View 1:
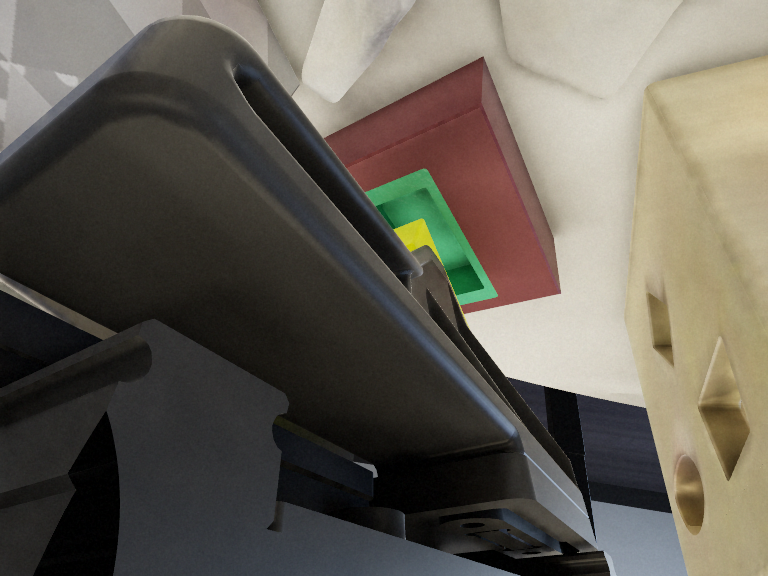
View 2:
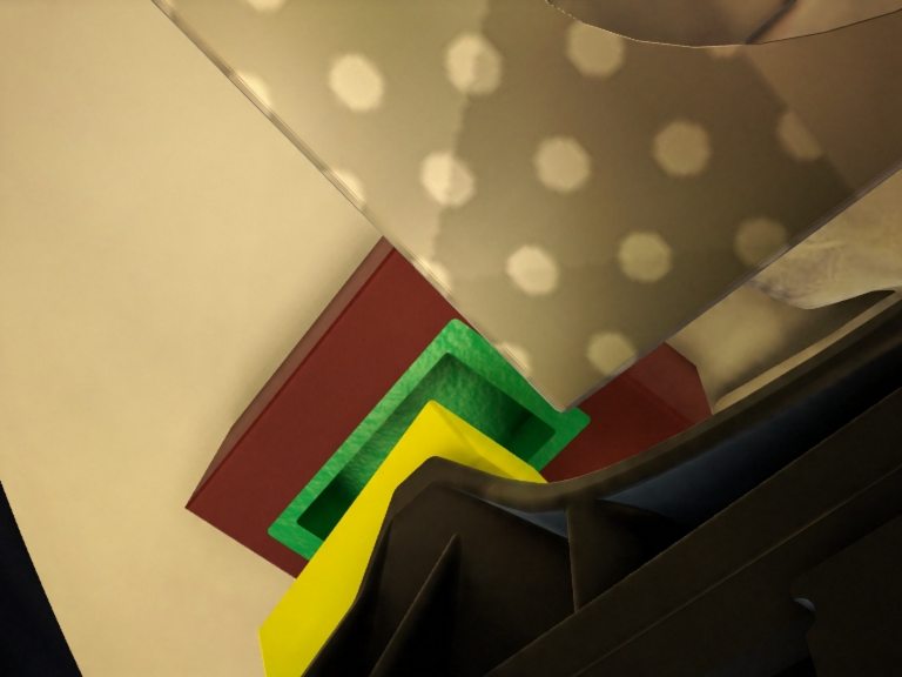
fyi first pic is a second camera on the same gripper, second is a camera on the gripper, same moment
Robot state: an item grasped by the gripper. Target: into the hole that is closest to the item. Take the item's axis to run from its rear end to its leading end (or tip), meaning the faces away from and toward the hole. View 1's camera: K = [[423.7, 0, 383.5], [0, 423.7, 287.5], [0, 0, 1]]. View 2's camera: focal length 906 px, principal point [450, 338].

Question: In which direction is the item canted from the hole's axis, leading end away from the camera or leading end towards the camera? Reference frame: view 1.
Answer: away

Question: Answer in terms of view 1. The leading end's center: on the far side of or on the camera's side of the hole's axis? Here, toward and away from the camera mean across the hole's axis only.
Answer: far side

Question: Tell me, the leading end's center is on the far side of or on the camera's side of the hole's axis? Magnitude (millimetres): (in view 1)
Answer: 1.6 mm to the far side

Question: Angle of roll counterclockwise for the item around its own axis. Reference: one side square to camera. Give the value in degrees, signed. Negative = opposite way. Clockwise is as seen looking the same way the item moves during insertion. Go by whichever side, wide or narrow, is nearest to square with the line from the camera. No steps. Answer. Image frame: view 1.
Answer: 36

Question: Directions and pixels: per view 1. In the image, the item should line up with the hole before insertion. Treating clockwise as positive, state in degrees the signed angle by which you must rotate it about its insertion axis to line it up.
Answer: -2°

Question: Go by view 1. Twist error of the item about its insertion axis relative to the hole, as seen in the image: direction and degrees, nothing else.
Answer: clockwise 2°

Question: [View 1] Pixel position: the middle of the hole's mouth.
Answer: [425, 252]

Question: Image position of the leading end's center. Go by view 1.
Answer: [417, 297]

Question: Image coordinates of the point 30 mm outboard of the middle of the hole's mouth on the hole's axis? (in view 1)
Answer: [417, 306]

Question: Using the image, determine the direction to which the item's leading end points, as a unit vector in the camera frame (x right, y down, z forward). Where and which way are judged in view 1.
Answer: [0.18, -0.41, 0.90]

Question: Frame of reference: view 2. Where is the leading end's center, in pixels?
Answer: [398, 547]

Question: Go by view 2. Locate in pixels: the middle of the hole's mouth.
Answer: [420, 478]

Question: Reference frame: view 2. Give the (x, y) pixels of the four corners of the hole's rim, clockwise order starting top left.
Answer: [447, 350], [557, 431], [397, 589], [294, 522]

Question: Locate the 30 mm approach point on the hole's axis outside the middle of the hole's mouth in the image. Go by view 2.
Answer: [402, 565]

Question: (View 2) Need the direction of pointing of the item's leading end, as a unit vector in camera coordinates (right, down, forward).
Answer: [-0.29, -0.26, 0.92]

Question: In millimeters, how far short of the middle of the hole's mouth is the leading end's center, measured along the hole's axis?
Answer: 24.4 mm

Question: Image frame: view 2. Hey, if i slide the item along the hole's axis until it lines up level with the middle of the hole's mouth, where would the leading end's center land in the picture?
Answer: [413, 479]

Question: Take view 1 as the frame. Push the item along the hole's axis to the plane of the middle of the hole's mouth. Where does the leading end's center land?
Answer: [424, 255]

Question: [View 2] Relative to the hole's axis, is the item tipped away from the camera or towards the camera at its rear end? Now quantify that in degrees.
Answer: 15° towards

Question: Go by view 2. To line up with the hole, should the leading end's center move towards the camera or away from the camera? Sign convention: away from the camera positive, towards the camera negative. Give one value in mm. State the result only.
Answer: -0.5

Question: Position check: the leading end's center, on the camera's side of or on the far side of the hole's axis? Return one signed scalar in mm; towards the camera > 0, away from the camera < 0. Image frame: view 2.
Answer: -0.5
